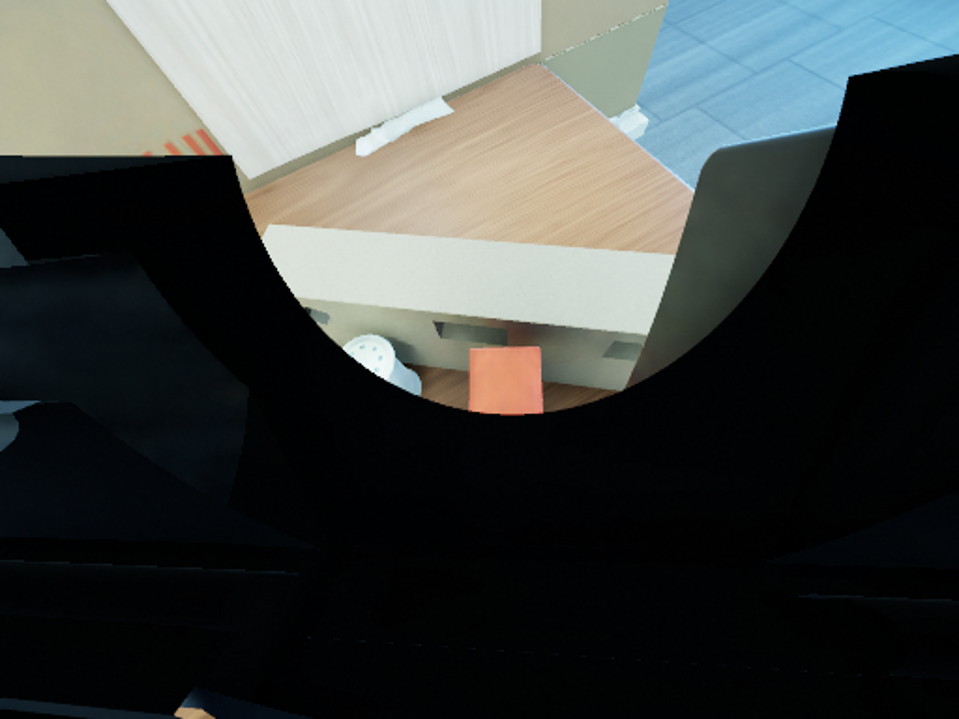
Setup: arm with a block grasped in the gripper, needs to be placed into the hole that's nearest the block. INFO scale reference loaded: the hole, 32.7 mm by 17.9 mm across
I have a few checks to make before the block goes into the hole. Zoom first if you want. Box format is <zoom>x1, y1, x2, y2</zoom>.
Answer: <zoom>330, 180, 620, 470</zoom>
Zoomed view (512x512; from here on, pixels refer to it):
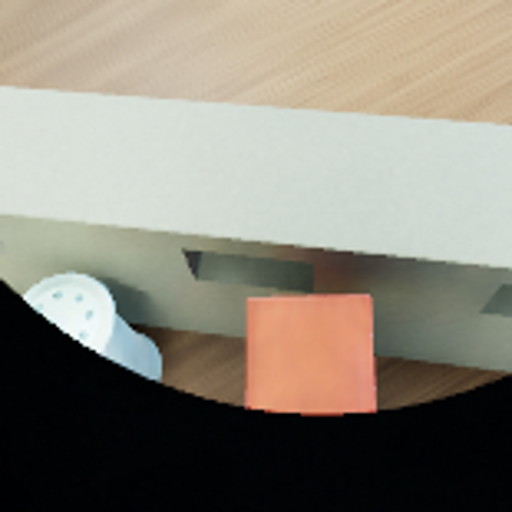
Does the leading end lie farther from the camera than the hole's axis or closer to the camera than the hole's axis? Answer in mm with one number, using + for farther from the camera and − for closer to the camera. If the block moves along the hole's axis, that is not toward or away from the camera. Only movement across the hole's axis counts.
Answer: -8
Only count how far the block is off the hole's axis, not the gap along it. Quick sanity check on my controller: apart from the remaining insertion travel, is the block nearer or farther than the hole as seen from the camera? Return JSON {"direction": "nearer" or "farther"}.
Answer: {"direction": "nearer"}
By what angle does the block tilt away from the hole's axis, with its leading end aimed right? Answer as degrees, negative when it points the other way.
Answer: -9.7
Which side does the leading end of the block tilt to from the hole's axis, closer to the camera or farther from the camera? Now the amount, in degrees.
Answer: Closer, 10.4 deg
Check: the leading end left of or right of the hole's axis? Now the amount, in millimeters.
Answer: Right, 15 mm
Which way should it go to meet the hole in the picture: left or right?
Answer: Left
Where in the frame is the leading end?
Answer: [308, 301]
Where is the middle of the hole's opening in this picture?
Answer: [249, 272]
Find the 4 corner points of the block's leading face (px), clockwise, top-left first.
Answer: [246, 296], [371, 294], [365, 305], [252, 307]
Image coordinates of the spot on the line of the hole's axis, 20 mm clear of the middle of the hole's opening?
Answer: [236, 345]
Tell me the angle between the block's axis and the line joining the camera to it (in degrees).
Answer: 78.6 deg
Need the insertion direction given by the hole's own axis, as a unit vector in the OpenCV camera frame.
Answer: [0.16, -0.93, 0.35]
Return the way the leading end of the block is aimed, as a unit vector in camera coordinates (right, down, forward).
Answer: [-0.01, -0.99, 0.17]
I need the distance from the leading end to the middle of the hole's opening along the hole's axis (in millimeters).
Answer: 9 mm
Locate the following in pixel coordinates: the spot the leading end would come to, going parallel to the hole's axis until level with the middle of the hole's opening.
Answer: [313, 268]
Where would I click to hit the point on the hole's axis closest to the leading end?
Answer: [244, 303]
